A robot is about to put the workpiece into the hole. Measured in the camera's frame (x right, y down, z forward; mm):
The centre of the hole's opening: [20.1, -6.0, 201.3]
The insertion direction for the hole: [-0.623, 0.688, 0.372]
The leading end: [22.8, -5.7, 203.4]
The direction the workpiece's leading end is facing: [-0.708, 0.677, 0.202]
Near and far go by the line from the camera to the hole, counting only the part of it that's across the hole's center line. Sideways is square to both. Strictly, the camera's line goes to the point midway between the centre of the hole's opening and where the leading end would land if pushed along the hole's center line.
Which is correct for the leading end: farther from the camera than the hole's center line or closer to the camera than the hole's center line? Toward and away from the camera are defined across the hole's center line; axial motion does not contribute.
Farther

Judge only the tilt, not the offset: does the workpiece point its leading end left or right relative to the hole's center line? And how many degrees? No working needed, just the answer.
Left, 3.4°

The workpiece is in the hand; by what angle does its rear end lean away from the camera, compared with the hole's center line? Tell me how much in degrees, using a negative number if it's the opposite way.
10.4

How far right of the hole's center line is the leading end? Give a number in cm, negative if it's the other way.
0.21
